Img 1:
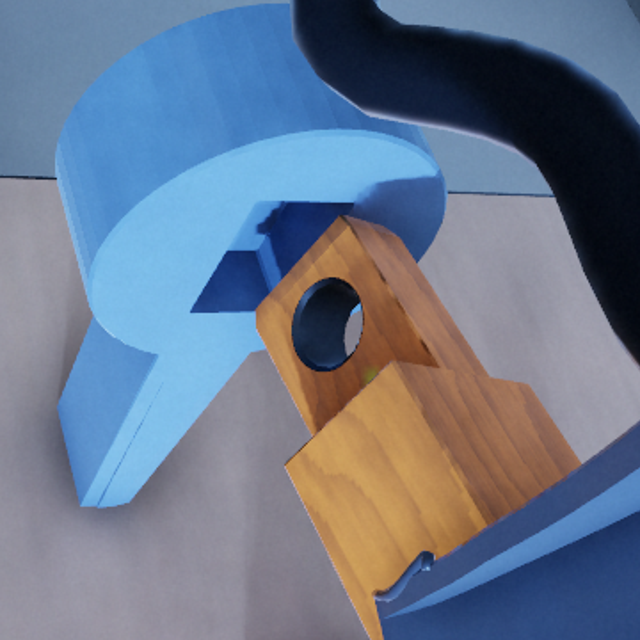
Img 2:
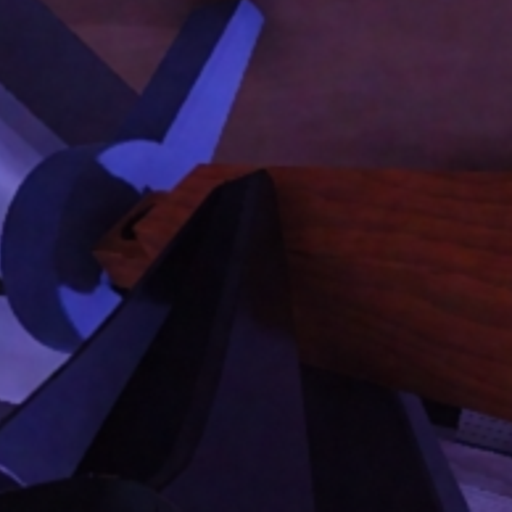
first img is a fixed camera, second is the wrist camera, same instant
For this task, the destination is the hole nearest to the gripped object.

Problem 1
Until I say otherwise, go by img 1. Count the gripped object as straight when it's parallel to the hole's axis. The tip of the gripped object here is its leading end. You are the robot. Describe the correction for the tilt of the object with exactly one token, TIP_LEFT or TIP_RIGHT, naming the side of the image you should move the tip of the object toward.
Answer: TIP_RIGHT

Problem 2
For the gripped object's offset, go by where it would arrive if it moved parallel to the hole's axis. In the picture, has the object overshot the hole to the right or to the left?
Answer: It has overshot to the right.

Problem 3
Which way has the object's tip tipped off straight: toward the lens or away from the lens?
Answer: Away from the lens, by 4°.

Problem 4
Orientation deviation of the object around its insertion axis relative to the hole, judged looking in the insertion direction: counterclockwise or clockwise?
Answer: clockwise

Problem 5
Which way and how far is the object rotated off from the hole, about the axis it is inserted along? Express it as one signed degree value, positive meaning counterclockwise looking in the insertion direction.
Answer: -18°

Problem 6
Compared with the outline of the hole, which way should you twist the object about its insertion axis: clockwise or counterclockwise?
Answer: Twist it counterclockwise.

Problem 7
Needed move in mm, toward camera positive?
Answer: 3.1 mm

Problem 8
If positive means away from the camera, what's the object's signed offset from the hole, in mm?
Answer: +3.1 mm

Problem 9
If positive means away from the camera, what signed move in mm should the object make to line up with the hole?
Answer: -3.1 mm
